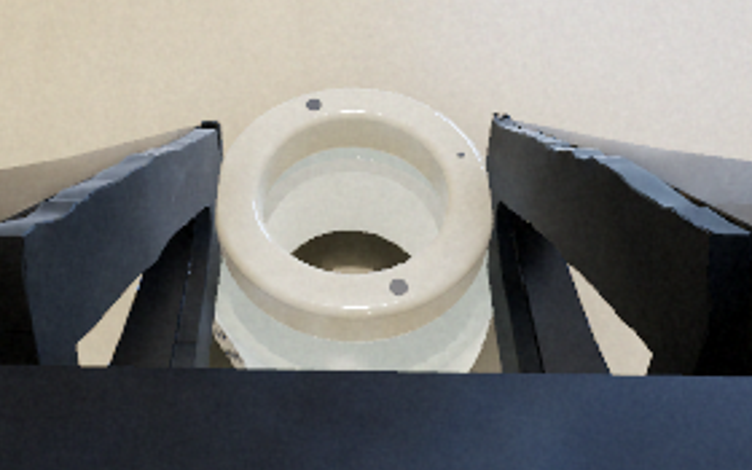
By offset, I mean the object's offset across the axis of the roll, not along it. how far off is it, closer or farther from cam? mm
farther, 2 mm
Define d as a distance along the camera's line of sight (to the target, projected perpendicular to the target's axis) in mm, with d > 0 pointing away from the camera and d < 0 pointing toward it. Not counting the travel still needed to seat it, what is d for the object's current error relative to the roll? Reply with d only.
2
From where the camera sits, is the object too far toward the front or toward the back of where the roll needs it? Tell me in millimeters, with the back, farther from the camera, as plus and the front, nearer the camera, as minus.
+2 mm
